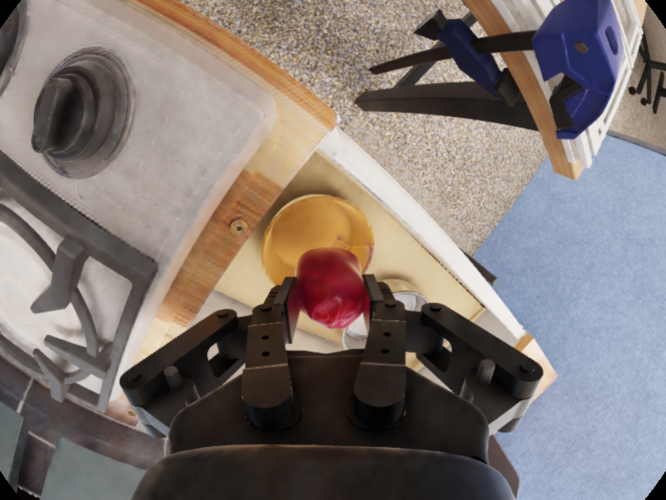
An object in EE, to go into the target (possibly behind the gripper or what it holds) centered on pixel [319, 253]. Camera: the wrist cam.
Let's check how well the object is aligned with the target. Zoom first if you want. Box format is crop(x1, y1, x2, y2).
crop(190, 180, 380, 370)
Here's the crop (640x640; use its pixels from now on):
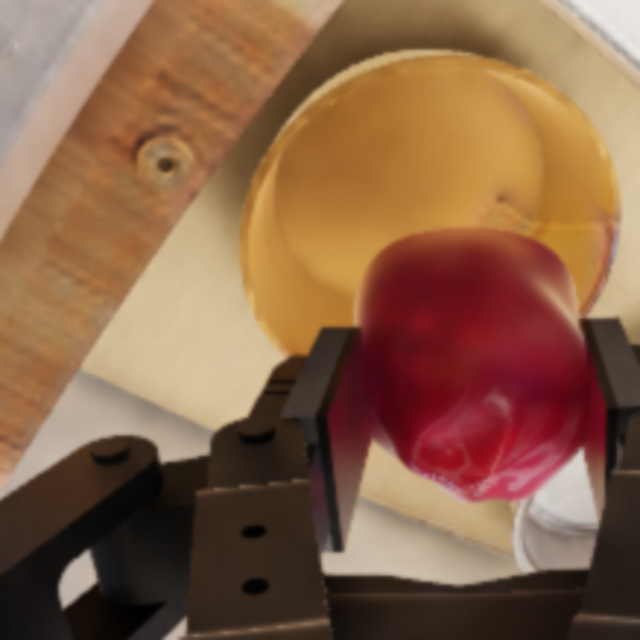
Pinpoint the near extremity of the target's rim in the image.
(364, 83)
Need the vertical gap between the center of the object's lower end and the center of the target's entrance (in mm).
26.0 mm
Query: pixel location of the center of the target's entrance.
(436, 246)
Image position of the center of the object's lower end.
(463, 318)
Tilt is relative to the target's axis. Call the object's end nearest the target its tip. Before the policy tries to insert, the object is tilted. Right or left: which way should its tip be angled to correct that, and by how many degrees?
Left, 6 degrees
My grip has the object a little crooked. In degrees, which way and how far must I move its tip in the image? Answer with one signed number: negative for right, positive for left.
6°
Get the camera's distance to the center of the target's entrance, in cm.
19.4 cm
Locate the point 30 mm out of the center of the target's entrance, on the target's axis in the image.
(471, 324)
